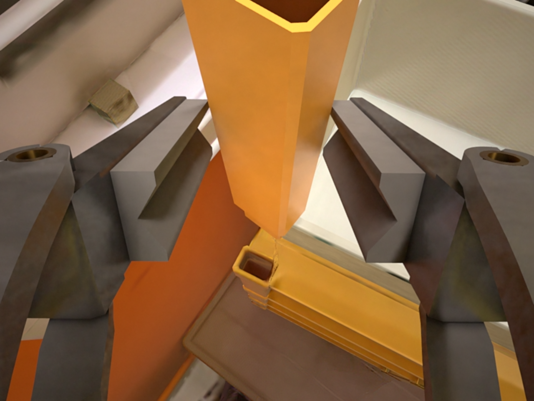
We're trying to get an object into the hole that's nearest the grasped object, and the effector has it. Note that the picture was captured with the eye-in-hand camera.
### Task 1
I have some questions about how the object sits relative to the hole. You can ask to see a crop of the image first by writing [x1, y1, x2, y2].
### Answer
[190, 120, 380, 310]
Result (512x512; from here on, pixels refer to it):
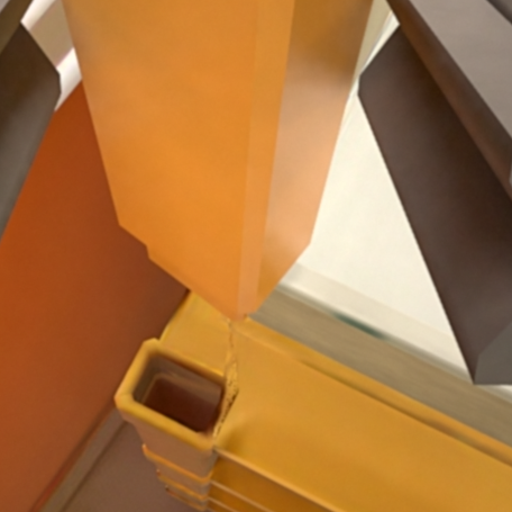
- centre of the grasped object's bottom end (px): [213, 261]
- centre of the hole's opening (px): [177, 393]
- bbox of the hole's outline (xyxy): [128, 352, 225, 436]
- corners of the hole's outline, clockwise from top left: [152, 352], [225, 389], [202, 436], [128, 398]
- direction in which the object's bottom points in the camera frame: [0.01, 0.39, 0.92]
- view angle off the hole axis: 9 degrees
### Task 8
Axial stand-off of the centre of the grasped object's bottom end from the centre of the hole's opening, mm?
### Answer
Unclear when looking along the axis: probably 105 to 137 mm. A look from the side would help.
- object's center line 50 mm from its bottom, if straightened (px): [218, 170]
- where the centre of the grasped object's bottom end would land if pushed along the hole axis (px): [207, 365]
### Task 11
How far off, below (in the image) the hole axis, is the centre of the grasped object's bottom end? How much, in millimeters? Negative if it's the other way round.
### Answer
-9.5
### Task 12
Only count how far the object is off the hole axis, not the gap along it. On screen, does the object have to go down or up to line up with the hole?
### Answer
Down
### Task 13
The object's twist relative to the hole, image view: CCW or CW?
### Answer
CW
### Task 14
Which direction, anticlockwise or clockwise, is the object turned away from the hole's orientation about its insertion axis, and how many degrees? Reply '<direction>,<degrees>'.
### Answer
clockwise,12
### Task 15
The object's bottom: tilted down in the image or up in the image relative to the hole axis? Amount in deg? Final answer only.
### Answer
down, 3 degrees
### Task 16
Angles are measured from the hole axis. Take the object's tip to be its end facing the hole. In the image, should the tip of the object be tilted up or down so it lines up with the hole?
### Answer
up
